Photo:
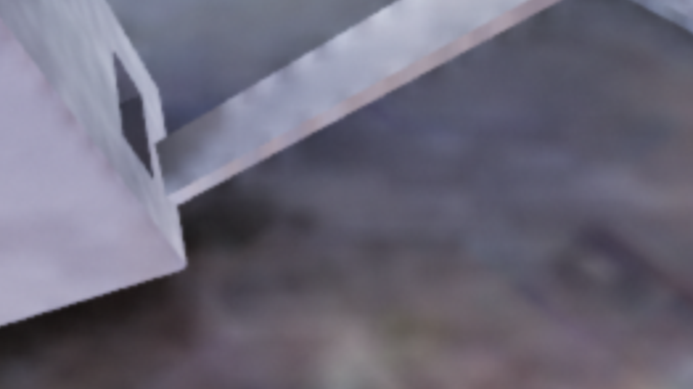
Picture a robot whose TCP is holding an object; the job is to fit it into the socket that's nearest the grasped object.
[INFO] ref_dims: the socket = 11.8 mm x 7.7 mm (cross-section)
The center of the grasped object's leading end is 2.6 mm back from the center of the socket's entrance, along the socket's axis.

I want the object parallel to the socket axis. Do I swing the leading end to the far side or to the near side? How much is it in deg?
10.0° to the near side

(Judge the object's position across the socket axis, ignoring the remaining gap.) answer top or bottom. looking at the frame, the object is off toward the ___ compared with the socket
bottom

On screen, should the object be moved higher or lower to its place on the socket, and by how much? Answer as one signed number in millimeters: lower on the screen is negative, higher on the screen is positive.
+6 mm

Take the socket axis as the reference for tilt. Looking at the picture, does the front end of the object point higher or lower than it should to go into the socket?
lower

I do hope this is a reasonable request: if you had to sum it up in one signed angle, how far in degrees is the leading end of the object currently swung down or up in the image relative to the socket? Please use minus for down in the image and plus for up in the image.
-9.1°

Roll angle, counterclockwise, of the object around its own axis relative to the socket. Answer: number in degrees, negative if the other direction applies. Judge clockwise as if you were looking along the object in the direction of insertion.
6.4

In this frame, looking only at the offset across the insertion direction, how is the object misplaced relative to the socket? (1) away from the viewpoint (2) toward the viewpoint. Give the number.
2

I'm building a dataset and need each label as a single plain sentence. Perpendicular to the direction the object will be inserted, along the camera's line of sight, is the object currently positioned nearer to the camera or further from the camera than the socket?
It is positioned nearer to the camera.
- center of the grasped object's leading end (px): (166, 173)
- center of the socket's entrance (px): (132, 113)
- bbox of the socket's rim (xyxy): [111, 46, 154, 180]
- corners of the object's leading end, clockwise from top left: (154, 143), (166, 151), (178, 204), (166, 197)
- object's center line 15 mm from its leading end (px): (312, 94)
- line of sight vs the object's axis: 67.5°
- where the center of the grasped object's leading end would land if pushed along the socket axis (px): (140, 182)
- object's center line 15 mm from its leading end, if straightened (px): (326, 118)
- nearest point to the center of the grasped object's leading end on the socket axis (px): (156, 104)
